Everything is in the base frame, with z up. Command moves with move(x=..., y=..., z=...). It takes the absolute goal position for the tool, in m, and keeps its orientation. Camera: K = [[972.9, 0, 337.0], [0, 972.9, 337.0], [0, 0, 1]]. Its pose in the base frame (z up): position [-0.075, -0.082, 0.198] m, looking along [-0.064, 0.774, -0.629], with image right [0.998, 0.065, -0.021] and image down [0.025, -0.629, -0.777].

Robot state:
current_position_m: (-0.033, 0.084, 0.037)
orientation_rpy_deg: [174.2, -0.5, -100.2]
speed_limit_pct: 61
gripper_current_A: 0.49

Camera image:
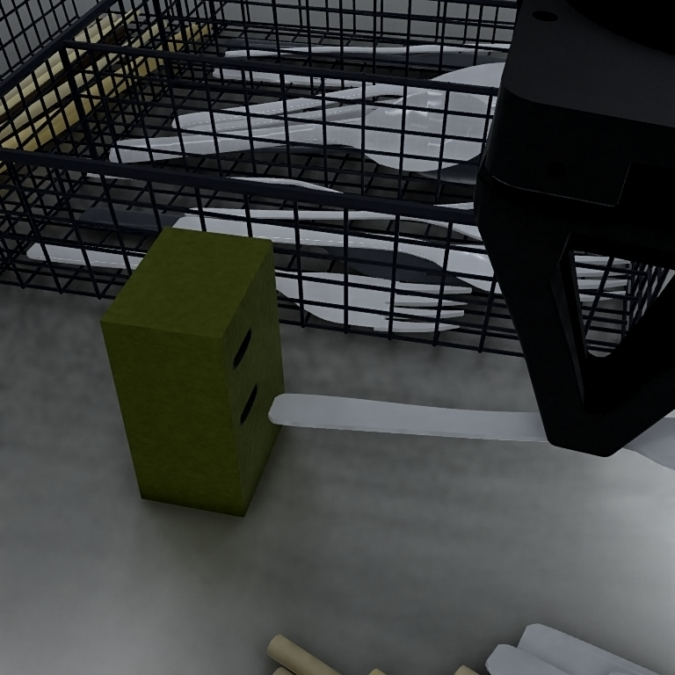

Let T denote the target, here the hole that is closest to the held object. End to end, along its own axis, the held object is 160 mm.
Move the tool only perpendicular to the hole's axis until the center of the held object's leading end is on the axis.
move(x=-0.033, y=0.084, z=0.037)
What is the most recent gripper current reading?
0.49 A
